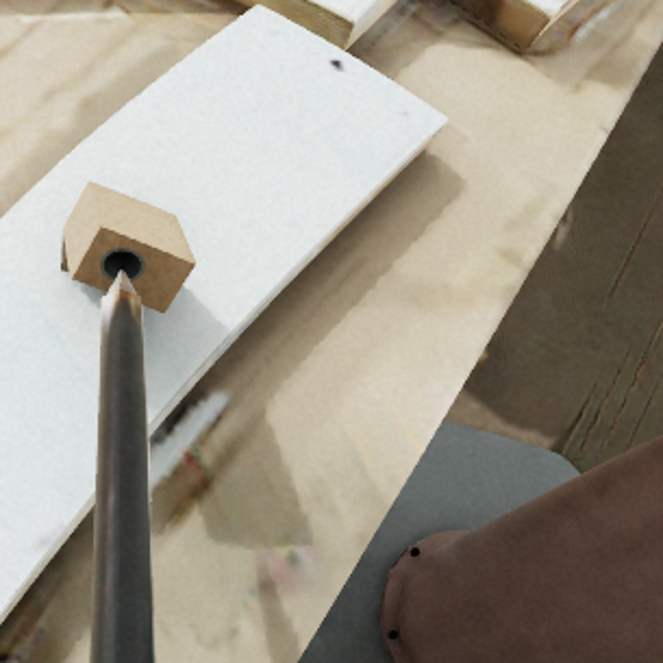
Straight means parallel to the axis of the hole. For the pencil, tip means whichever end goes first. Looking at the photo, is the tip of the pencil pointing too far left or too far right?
It's pointing too far right.

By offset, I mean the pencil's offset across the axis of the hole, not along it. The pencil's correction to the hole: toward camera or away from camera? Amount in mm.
Toward camera, 0.8 mm.
